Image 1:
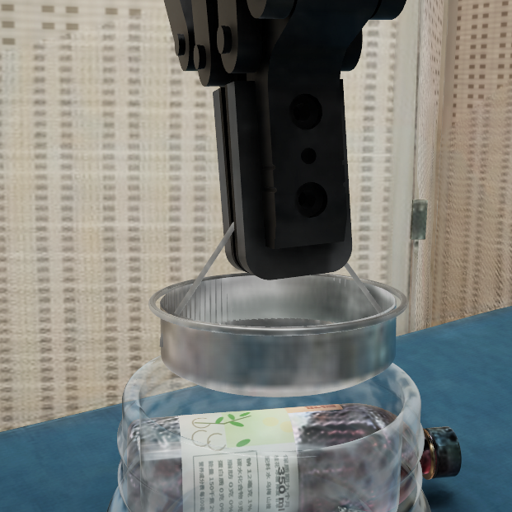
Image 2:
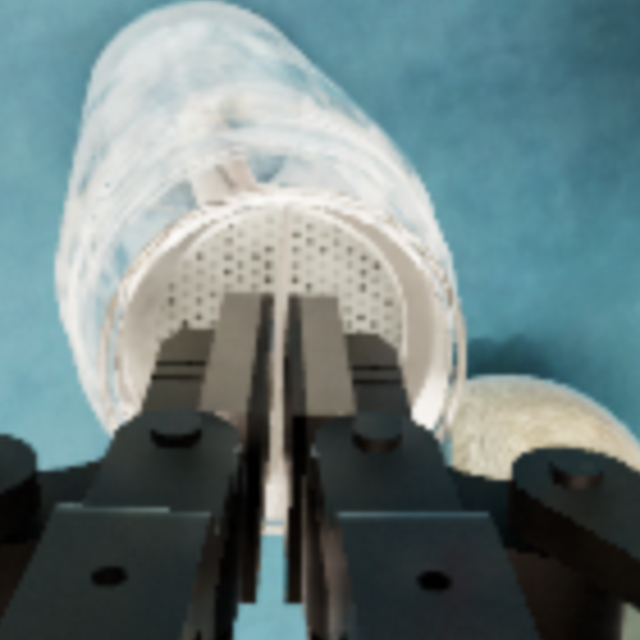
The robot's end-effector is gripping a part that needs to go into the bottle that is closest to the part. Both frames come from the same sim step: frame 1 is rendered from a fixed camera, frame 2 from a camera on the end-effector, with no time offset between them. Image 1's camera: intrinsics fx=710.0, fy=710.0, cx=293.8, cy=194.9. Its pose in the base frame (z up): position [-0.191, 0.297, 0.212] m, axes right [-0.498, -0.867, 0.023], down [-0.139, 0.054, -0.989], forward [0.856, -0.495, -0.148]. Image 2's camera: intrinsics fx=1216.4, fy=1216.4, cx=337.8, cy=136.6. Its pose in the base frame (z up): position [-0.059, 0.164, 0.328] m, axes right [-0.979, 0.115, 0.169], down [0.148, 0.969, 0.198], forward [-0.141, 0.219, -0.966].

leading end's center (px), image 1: (278, 362)
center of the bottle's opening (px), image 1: (272, 382)
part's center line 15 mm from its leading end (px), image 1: (278, 288)
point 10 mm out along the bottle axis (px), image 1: (273, 335)
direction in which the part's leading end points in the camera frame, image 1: [0.00, 1.00, 0.08]
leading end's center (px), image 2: (280, 331)
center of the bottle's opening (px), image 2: (271, 326)
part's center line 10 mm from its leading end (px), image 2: (283, 355)
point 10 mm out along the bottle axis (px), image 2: (279, 350)
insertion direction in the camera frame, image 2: [-0.17, -0.20, 0.97]
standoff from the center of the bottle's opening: 4.5 mm
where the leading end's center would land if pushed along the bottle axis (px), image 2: (276, 320)
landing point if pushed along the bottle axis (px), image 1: (278, 383)
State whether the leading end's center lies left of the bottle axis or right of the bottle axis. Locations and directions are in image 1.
right
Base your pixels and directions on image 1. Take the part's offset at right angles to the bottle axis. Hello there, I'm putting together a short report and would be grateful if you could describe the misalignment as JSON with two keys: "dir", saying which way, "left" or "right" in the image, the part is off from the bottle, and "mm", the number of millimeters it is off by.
{"dir": "right", "mm": 1.1}
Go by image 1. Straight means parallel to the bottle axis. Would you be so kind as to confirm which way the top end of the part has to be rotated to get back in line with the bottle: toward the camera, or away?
Toward
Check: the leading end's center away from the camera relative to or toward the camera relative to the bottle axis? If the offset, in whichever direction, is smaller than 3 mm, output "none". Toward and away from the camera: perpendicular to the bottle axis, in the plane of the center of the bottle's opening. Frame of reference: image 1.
none
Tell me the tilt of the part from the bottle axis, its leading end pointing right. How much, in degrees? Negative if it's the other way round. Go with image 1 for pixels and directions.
1
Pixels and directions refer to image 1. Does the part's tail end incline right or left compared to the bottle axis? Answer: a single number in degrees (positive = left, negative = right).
1
